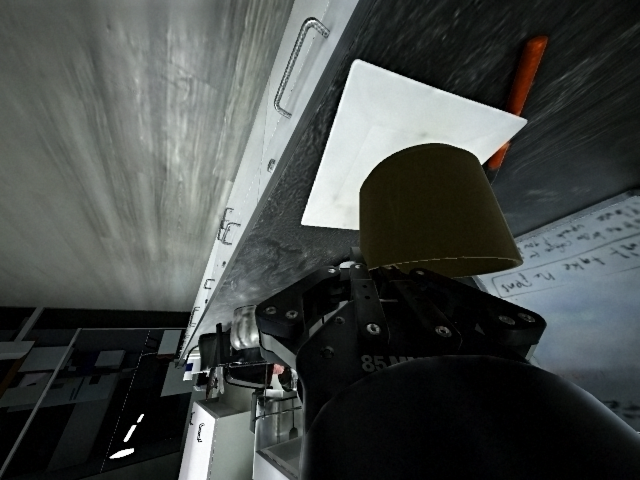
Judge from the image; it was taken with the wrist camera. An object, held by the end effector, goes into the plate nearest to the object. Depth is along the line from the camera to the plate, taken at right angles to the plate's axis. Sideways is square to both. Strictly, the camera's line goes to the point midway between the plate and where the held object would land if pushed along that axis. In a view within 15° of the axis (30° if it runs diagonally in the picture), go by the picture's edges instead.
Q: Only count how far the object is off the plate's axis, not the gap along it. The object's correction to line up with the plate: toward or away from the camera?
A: Away
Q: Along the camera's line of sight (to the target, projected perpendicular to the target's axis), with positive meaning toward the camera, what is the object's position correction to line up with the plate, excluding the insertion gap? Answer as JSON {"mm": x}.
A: {"mm": -26}
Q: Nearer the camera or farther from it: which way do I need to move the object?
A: Farther from it.
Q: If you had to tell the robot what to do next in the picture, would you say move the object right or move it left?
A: I'd say move it left.
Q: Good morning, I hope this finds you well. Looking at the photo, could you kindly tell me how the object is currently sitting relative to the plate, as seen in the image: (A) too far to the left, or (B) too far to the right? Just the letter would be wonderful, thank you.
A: B
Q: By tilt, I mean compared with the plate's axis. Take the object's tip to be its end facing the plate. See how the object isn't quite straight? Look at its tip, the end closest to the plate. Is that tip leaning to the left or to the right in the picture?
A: Right
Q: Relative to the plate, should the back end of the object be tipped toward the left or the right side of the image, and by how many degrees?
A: Toward the right side, 13 degrees
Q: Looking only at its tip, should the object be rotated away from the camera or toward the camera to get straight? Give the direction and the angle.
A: Away from the camera, 8°
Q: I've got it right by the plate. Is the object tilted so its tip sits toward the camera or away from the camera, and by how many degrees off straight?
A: Tip toward the camera, 8°
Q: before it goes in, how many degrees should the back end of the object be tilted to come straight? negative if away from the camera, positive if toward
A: +8°
